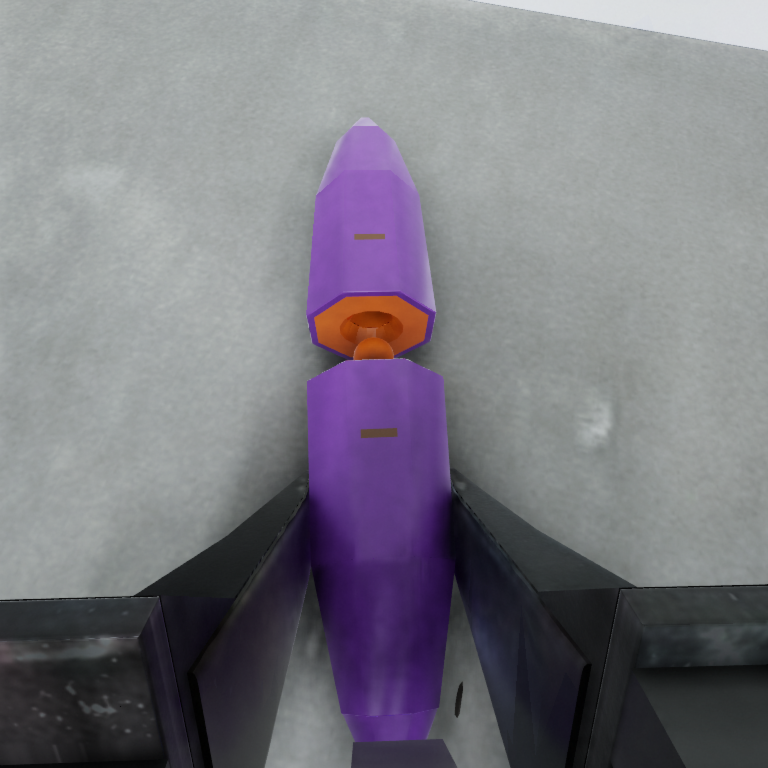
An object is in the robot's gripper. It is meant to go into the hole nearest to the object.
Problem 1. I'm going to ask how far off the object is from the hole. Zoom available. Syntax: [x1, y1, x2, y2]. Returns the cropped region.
[270, 300, 450, 480]
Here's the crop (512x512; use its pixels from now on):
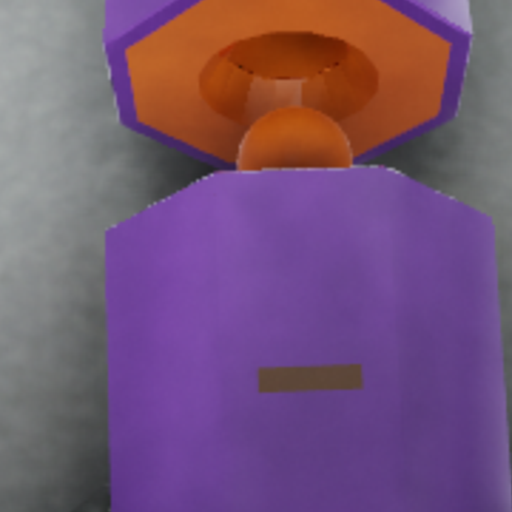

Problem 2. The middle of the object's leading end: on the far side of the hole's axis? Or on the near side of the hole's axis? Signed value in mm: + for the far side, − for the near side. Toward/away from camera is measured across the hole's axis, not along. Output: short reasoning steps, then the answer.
Leading end at (293, 114), hole at (289, 82)
Gap along the axis ≈ 2.5 mm
Pushed straight in, it lands at (292, 92)
Its miss has a component of 10.3 px to the far side
Scale that way ≈ 5.52 px/mm
Offset = 10.3 / 5.52 = 1.9 mm
Answer: 1.9

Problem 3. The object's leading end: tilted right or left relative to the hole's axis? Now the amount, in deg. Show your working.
Leading end at (293, 114)
30 mm back along its center line: (306, 411)
If it were straight, that would be at (302, 410)
The difference has a component of 3.8 px right
At about 11.44 px/mm, that's 3.8 / 11.44 = 0.3 mm
Its tail end leans asin(0.3 / 30) = 1° that way, so its leading end points left
Answer: left, 1 degree
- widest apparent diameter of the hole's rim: 172 px
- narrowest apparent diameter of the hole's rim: 92 px
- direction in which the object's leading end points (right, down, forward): [-0.05, -0.90, 0.43]
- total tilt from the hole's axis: 1 degree
